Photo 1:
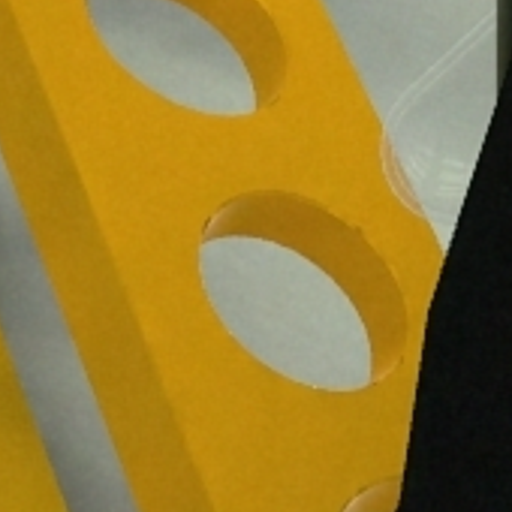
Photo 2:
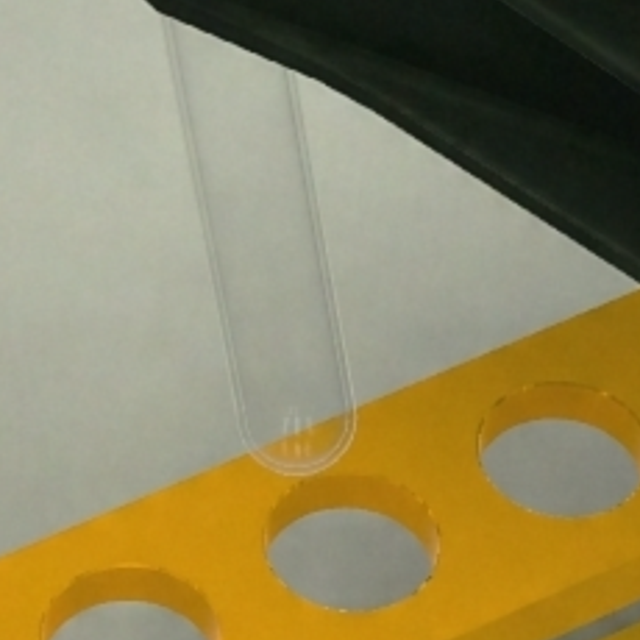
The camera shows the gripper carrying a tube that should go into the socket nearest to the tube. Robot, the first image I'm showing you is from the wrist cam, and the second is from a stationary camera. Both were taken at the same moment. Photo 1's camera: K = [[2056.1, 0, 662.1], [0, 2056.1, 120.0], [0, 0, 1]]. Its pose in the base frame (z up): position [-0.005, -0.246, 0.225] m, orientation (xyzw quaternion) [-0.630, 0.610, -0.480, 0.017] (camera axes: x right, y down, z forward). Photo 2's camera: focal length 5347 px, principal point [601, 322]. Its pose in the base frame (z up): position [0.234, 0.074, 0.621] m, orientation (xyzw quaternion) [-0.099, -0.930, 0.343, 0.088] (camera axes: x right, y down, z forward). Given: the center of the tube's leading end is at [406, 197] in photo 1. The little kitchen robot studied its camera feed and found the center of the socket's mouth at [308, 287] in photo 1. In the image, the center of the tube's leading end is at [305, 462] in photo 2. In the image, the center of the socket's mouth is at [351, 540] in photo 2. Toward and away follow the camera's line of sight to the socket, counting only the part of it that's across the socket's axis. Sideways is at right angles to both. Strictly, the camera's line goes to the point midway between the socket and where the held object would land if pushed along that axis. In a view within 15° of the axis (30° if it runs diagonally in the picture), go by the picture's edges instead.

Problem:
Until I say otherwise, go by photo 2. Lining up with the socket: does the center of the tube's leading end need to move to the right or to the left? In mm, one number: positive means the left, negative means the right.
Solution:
-7
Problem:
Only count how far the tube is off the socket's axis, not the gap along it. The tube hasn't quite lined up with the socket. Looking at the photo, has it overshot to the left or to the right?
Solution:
It has overshot to the left.
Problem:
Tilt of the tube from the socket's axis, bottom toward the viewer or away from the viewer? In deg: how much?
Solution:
Toward, 12 degrees
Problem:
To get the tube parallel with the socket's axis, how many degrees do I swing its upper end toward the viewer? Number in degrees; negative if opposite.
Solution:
12
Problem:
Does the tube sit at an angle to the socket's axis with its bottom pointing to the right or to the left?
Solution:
Right
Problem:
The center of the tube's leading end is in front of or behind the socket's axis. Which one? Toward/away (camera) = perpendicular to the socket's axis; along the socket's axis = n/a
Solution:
Behind
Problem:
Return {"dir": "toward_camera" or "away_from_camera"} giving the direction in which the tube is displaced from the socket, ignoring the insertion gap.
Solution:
{"dir": "away_from_camera"}
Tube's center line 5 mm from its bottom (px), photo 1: [442, 164]
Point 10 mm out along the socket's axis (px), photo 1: [362, 226]
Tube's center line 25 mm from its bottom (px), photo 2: [276, 304]
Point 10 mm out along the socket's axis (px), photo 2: [356, 490]
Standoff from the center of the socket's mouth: 10 mm
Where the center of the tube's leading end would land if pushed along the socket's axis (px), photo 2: [301, 511]
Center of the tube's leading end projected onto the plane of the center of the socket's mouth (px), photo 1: [354, 255]
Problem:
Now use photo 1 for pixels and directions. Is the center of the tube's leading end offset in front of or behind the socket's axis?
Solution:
Behind
